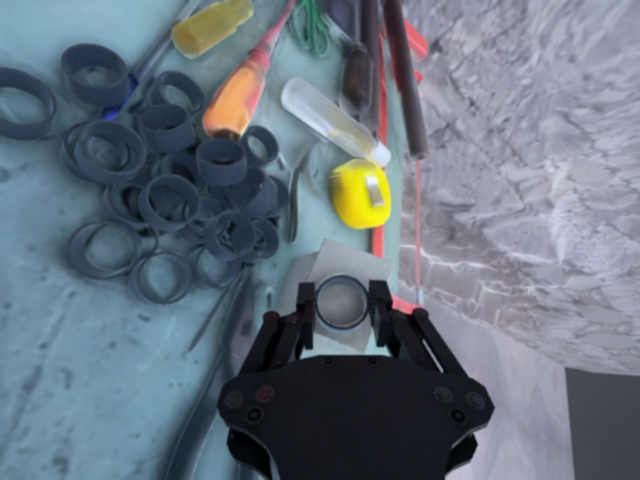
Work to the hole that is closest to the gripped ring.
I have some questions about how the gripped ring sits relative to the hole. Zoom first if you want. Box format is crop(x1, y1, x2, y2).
crop(290, 240, 430, 380)
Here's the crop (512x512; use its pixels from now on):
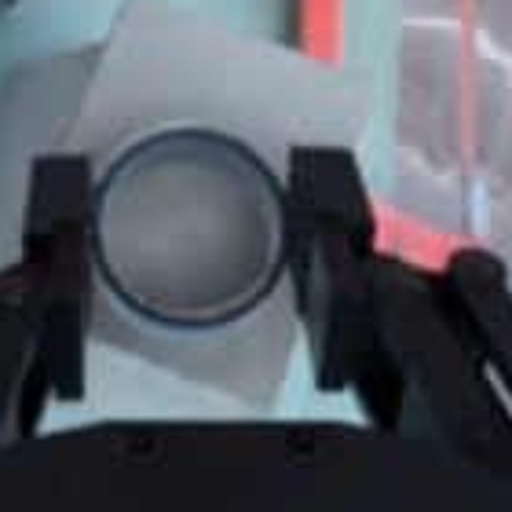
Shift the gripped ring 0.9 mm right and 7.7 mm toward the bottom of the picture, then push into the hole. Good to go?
Not yet. That move goes the wrong way. Shift the gripped ring 0.9 mm right and 7.7 mm toward the top of the picture. Then slide it straight in.
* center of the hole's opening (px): (187, 213)
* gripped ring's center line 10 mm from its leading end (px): (188, 231)
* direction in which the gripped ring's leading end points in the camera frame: [0.02, 0.39, 0.92]
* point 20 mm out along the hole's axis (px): (193, 184)
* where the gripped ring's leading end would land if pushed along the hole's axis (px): (182, 259)
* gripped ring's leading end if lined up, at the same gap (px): (190, 196)
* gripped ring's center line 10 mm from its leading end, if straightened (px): (189, 232)
